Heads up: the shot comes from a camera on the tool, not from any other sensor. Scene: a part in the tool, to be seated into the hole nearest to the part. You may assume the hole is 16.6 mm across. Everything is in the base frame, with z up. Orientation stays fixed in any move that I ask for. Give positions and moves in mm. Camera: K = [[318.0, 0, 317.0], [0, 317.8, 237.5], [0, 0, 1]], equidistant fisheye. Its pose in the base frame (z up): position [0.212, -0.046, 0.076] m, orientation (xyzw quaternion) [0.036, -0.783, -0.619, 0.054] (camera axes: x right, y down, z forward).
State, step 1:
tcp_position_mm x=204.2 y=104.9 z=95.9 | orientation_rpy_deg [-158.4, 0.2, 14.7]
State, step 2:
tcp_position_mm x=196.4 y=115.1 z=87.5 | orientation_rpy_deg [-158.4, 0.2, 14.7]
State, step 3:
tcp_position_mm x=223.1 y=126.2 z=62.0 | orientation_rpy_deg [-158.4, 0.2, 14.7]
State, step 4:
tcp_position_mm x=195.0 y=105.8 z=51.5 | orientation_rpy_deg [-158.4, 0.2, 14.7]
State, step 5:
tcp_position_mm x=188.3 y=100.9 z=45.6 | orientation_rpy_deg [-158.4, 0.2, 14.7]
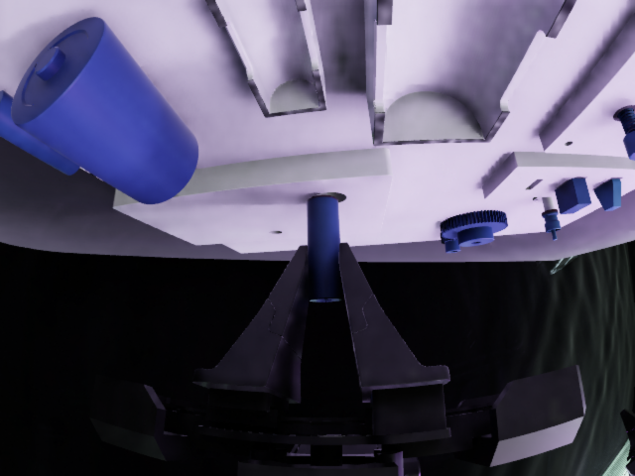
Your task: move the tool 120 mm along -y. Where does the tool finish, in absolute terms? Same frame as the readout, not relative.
x=188.3 y=-19.1 z=45.6

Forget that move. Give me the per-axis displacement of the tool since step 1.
x=-15.9 y=-4.0 z=-50.3

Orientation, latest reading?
[-158.4, 0.2, 14.7]
